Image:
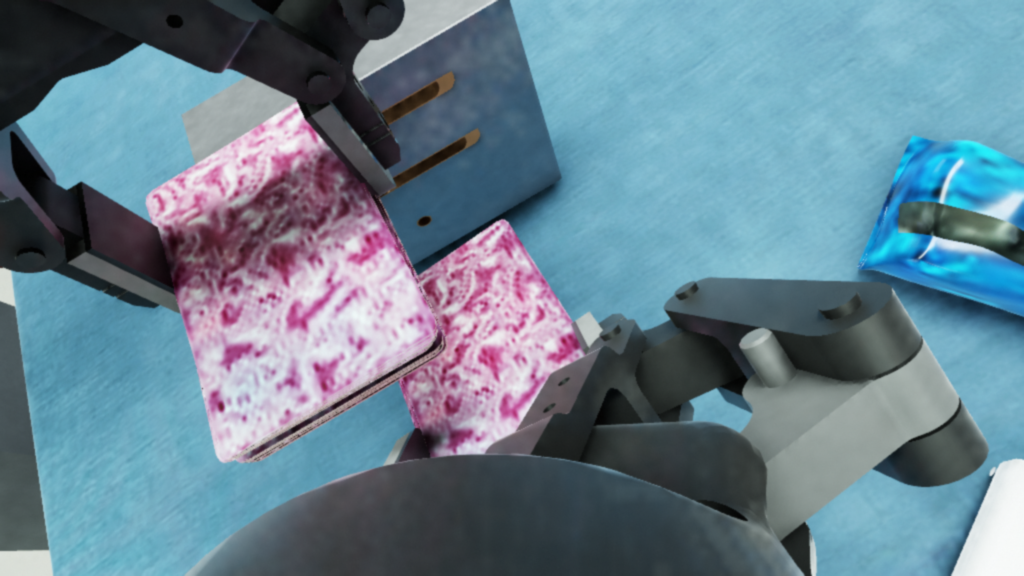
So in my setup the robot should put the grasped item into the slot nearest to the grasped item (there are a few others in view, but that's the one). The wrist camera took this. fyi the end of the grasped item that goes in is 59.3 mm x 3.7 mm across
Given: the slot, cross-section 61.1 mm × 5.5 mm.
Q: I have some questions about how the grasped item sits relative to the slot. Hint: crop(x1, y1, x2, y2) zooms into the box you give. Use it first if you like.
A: crop(150, 50, 650, 550)
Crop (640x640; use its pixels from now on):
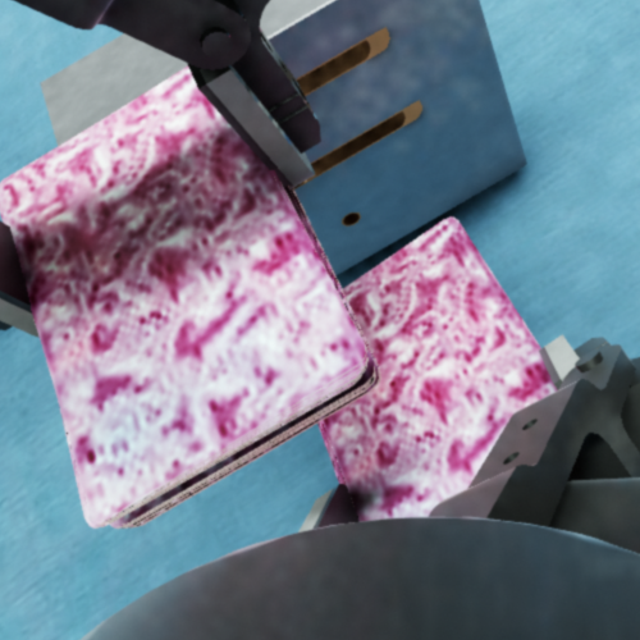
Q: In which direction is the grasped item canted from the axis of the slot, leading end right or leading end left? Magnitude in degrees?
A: 0.6° right
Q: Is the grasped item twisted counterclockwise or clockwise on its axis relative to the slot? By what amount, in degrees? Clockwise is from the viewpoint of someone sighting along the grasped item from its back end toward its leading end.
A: 5.2° counterclockwise
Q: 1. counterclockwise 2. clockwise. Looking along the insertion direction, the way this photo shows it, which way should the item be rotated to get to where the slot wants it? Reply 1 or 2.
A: 2
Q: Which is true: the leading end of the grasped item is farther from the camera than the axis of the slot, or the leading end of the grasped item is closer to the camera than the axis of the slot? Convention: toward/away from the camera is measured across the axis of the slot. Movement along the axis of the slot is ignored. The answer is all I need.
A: Farther
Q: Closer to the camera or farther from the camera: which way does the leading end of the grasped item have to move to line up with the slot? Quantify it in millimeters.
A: 10 mm closer
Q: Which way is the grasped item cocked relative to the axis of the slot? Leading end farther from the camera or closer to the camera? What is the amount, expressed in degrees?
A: 9.4° farther
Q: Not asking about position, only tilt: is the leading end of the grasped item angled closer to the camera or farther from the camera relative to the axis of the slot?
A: Farther
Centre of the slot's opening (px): (314, 169)
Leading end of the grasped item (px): (368, 275)
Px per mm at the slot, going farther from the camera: 2.4
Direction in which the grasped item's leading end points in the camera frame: [-0.40, -0.69, 0.60]
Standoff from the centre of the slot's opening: 34 mm
